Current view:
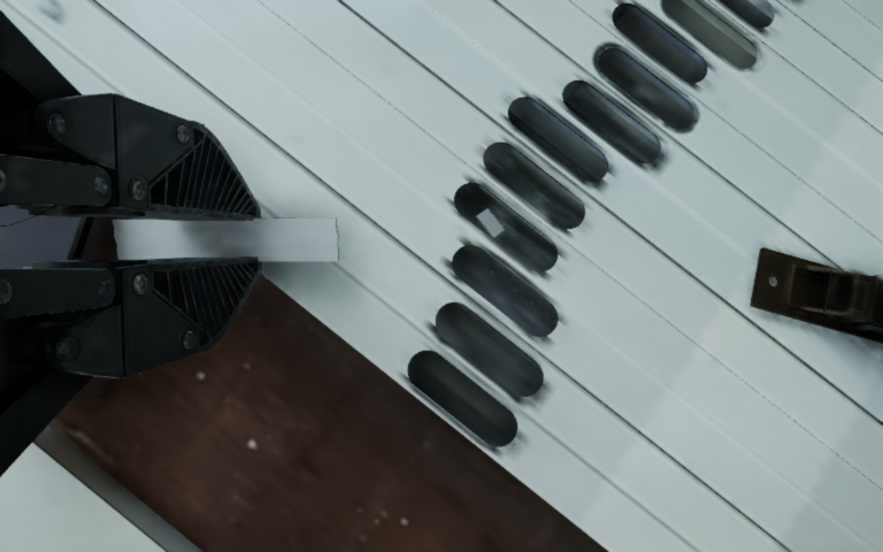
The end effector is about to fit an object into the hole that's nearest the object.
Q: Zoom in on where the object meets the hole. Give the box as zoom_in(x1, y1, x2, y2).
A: zoom_in(30, 100, 310, 380)
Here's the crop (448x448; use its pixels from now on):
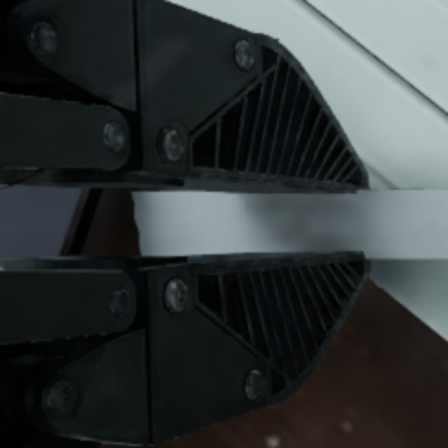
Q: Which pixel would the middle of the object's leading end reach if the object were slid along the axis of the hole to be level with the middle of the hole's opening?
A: (111, 219)
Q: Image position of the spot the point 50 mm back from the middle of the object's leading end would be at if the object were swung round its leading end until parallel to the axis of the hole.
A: (375, 279)
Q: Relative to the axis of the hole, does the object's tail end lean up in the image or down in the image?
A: Up
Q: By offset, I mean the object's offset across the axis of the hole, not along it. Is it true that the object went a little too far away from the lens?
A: Yes
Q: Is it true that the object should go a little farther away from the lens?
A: No
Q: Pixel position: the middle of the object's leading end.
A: (137, 224)
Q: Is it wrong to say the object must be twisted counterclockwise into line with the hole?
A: Yes
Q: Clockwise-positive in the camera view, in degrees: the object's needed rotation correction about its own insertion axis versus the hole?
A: 25°
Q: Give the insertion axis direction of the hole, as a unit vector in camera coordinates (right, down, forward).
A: [-0.97, -0.23, -0.06]
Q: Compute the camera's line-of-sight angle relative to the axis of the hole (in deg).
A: 62°
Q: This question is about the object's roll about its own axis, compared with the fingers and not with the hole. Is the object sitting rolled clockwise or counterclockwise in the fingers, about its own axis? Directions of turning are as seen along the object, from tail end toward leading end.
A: Counterclockwise
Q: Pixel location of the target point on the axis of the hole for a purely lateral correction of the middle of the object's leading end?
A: (113, 225)
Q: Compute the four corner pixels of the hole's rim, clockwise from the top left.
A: (95, 174), (105, 180), (77, 263), (66, 259)
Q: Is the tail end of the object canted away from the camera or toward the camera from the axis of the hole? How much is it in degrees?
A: Toward, 10°
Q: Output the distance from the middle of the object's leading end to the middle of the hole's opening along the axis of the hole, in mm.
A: 5 mm
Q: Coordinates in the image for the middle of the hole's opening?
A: (86, 219)
